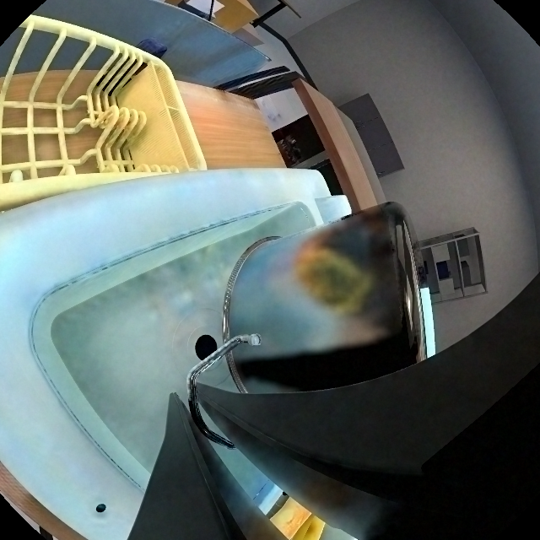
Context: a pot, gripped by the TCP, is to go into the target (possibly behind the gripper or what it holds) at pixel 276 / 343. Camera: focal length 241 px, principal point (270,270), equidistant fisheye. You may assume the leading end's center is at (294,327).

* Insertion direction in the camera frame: [-0.76, 0.21, 0.62]
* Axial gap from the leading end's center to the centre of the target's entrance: 2.1 mm
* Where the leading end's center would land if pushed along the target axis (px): (291,327)
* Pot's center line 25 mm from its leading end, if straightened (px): (339,322)
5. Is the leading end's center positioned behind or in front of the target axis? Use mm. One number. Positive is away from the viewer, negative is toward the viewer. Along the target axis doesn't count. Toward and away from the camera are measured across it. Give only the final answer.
+12.6
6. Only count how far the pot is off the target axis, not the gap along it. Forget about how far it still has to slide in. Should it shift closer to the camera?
Yes
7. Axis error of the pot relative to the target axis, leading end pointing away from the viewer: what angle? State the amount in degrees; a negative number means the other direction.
-1
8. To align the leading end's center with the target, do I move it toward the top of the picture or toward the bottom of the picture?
Down
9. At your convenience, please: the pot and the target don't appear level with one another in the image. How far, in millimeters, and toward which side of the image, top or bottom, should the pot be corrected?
Toward the bottom, 7.4 mm
